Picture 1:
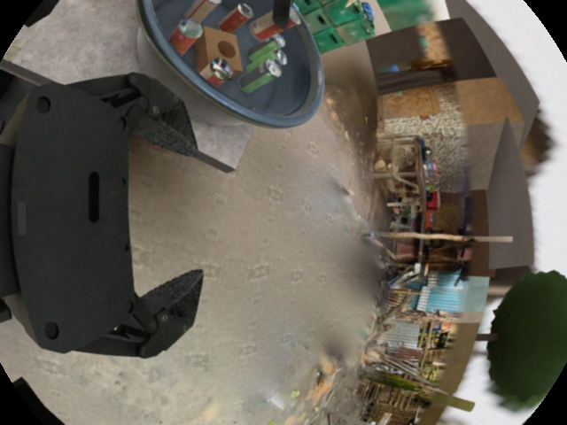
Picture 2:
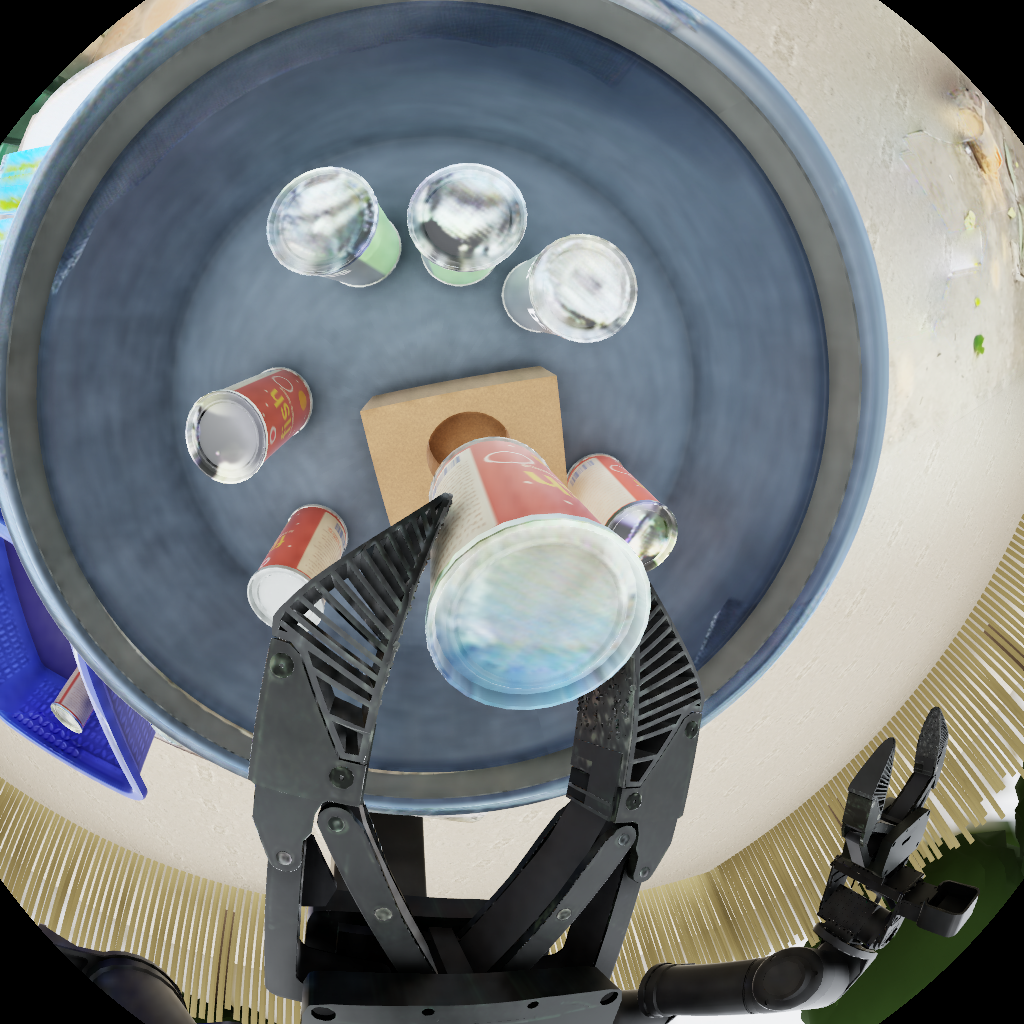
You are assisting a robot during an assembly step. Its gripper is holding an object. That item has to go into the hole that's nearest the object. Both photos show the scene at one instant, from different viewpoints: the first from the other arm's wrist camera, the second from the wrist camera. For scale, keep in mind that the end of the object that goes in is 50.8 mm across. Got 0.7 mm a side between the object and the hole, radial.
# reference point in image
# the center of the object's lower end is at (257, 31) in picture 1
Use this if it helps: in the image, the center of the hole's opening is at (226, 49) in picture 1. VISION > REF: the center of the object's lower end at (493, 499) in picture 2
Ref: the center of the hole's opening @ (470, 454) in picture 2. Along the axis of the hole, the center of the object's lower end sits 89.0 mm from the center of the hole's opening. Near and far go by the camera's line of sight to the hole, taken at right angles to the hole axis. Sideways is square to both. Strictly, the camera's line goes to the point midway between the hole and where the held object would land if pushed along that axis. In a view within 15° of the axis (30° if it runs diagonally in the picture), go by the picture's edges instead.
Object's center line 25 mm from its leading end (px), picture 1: (267, 26)
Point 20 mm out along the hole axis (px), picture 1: (232, 44)
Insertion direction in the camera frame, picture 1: [-0.76, 0.04, 0.65]
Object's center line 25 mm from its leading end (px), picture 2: (502, 522)
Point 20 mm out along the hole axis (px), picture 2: (472, 465)
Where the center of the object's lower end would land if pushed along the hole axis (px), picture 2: (477, 437)
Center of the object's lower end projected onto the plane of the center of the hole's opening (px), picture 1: (230, 52)
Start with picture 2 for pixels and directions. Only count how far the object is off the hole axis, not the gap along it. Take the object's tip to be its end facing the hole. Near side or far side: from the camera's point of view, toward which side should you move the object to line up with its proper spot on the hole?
Far side
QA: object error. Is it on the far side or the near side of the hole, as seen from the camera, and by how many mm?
Near side, 9.4 mm
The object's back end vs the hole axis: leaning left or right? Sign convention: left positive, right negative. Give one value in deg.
-2.3
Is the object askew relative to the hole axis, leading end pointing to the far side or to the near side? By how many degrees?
5.3° to the far side
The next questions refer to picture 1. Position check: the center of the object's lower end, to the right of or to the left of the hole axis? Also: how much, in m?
0.0109 m right
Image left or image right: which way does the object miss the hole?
Image right
